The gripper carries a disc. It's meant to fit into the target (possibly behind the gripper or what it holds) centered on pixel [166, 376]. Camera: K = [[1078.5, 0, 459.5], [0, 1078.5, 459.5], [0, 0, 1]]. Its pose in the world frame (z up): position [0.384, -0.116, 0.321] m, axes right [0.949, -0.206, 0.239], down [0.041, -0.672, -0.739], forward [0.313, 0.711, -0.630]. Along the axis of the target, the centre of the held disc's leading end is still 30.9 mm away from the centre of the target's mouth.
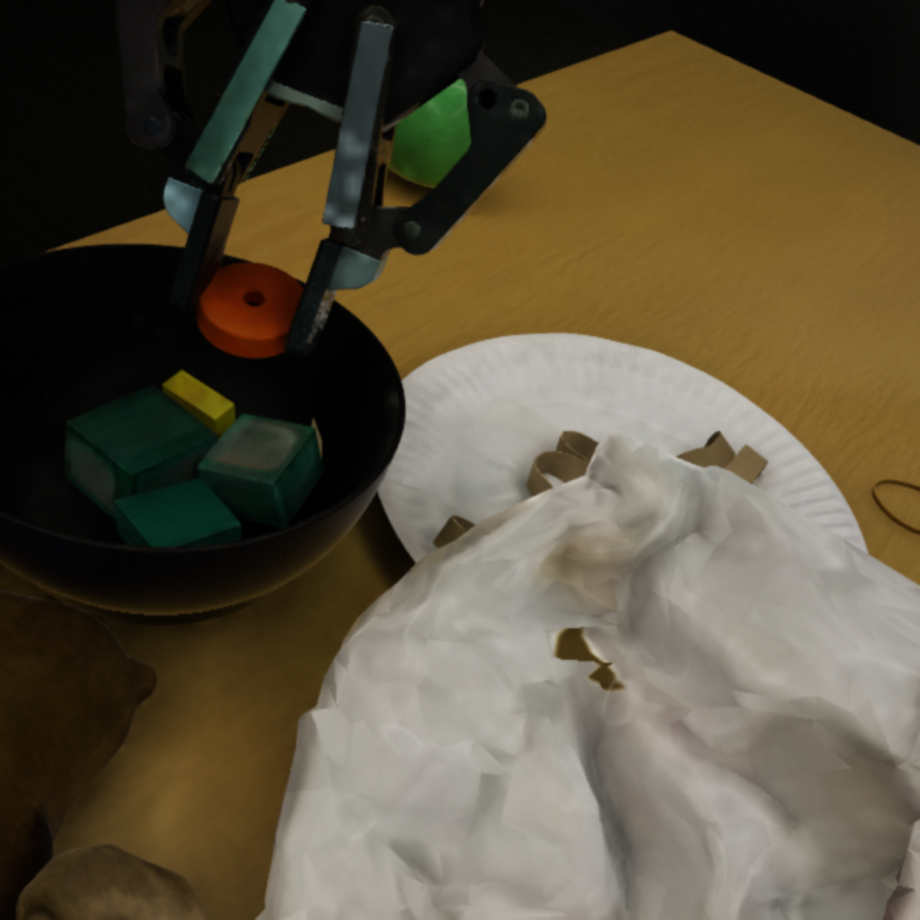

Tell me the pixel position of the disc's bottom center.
(250, 320)
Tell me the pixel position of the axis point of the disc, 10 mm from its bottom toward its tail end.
(253, 298)
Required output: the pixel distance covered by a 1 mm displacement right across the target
3.0
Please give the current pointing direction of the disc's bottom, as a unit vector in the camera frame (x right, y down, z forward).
[-0.22, 0.63, 0.75]
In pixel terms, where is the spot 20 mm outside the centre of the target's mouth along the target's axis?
(170, 329)
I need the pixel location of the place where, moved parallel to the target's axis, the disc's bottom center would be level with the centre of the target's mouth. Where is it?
(240, 392)
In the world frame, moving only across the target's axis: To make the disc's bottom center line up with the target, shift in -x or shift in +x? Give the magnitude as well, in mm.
-x, 25.3 mm
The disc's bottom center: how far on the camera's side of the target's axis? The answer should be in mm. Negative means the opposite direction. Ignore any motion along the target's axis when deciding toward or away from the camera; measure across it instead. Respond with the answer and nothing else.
3.9
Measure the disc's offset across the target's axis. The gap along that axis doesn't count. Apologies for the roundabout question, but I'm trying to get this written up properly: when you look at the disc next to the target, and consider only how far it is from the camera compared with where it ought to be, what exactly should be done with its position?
Move it farther from the camera
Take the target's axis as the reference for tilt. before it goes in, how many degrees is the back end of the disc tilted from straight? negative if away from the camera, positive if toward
+9°
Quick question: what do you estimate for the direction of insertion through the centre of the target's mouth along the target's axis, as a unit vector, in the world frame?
[0.00, 0.00, -1.00]
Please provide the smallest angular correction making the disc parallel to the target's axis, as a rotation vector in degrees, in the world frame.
[-9, 3, 0]
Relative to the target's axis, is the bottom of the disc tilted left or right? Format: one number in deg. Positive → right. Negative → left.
2
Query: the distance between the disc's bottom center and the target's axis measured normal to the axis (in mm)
26.1 mm
